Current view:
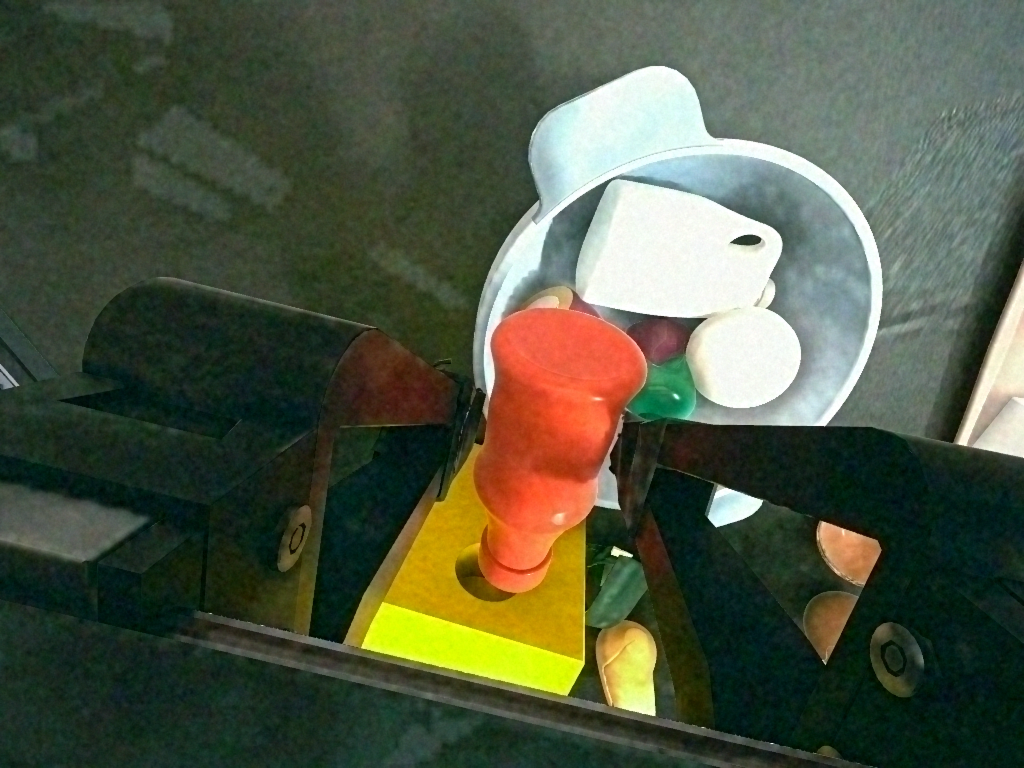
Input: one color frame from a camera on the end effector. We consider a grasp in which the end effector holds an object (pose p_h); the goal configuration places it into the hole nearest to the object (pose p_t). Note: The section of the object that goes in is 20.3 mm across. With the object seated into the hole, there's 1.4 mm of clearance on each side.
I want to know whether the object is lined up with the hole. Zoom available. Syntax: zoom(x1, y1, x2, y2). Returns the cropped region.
zoom(260, 300, 690, 730)
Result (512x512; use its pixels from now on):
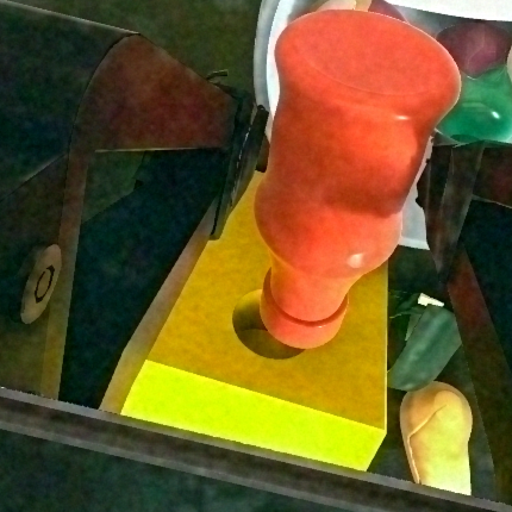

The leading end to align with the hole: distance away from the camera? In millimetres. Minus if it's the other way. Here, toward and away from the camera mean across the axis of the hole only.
11

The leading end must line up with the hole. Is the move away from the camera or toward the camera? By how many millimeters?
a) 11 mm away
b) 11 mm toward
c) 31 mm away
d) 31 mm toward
a

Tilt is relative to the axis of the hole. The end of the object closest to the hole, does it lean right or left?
It leans right.

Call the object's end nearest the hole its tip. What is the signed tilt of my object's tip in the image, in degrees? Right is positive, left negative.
3°

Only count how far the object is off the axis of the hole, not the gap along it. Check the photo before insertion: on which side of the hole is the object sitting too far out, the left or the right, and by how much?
The right, 6 mm

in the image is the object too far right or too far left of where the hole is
too far right

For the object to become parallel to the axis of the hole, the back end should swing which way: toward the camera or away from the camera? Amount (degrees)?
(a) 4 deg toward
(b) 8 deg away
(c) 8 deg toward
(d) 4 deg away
b

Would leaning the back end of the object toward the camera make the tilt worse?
Yes
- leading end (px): [300, 311]
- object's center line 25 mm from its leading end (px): [318, 244]
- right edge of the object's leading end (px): [340, 325]
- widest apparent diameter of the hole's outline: 83 px
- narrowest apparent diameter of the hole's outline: 67 px
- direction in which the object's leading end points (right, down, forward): [-0.16, 0.80, 0.58]
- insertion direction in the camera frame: [-0.24, 0.85, 0.48]
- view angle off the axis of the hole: 41 deg
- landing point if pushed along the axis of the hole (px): [281, 363]
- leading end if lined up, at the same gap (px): [290, 271]
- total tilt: 8 deg
